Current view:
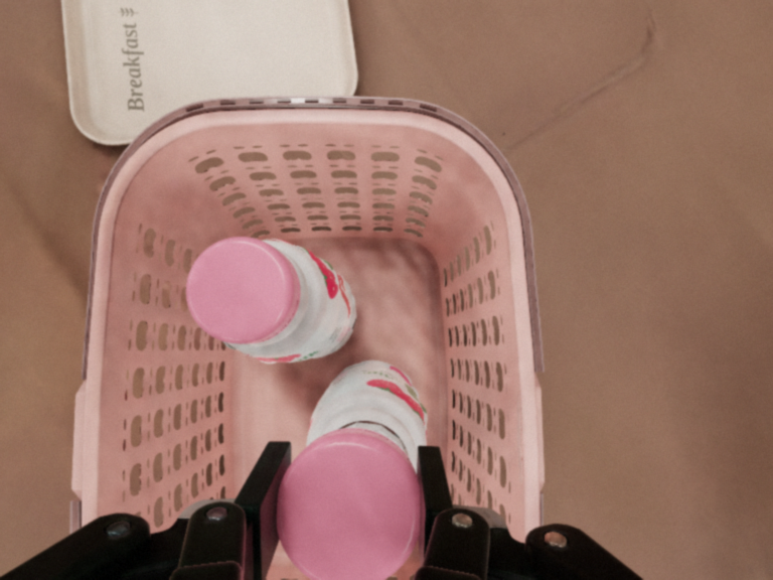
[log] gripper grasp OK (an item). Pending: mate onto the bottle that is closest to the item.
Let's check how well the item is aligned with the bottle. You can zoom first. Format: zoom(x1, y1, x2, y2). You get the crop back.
zoom(220, 340, 460, 580)
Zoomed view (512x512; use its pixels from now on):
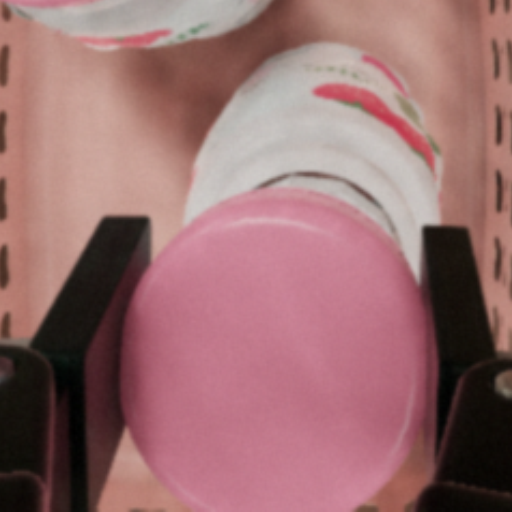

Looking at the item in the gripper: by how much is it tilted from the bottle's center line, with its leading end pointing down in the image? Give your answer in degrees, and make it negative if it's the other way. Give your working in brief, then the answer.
Leading end at (281, 336)
10 mm back along its center line: (277, 354)
If it were straight, that would be at (277, 360)
The difference has a component of 6.2 px up in the image
At about 8.03 px/mm, that's 6.2 / 8.03 = 0.8 mm
Its back end leans asin(0.8 / 10) = 5° that way, so its leading end points down in the image
Final answer: 5

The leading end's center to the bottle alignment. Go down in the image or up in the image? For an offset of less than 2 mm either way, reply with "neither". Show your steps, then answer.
Leading end at (281, 336), bottle at (305, 292)
Gap along the axis ≈ 32.2 mm
Pushed straight on, it lands at (293, 277)
Its miss has a component of 15.3 px up in the image
Scale that way ≈ 6.18 px/mm
Offset = 15.3 / 6.18 = 2.5 mm
Final answer: Down

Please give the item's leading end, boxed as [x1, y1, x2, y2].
[136, 186, 427, 493]
